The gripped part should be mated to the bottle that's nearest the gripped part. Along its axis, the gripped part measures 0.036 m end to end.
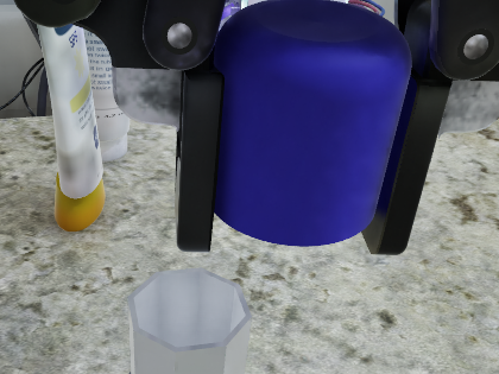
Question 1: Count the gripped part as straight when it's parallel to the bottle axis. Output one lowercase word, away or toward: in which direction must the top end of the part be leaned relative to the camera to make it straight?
away
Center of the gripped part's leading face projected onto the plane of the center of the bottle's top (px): [271, 304]
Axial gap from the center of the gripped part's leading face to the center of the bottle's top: 32.1 mm
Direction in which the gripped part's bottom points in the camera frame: [-0.05, 0.76, 0.65]

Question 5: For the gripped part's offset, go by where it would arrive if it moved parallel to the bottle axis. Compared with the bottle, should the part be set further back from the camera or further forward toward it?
Further forward

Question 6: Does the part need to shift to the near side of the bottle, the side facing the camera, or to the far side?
near
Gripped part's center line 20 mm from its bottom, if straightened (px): [304, 104]
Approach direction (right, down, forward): [-0.06, 0.78, 0.63]
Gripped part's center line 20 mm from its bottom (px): [303, 105]
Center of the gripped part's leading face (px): [289, 193]
